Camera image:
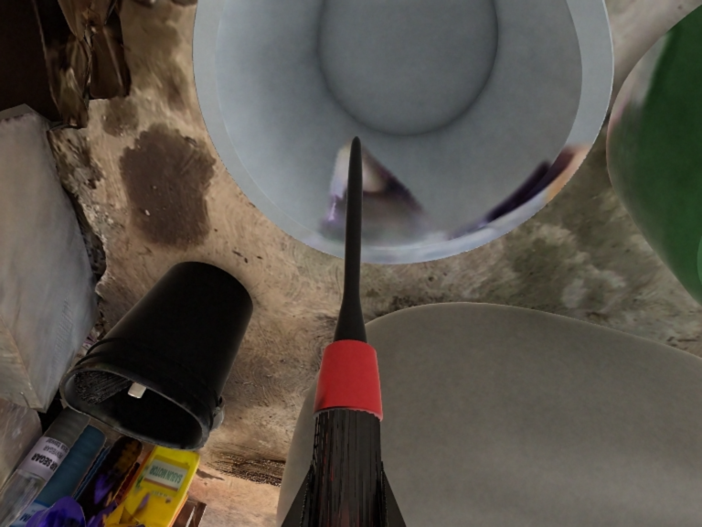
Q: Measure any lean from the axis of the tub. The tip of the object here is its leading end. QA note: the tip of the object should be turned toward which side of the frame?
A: Right
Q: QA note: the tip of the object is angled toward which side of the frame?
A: Left
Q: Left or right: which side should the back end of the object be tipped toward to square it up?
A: Left
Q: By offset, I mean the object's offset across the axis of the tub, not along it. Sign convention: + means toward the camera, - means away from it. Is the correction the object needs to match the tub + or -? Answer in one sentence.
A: The correction is +.
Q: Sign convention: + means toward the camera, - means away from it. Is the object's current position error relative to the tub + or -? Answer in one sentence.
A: The error is -.
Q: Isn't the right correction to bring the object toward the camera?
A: Yes
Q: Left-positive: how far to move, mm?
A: -9.0 mm
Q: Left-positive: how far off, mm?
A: 9.0 mm
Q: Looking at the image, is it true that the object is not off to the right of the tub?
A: Yes
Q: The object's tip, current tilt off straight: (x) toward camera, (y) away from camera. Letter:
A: x
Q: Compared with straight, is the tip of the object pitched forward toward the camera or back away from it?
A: The tip is pitched forward toward the camera.
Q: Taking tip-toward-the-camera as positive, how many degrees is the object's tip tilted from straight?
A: 10.0 degrees
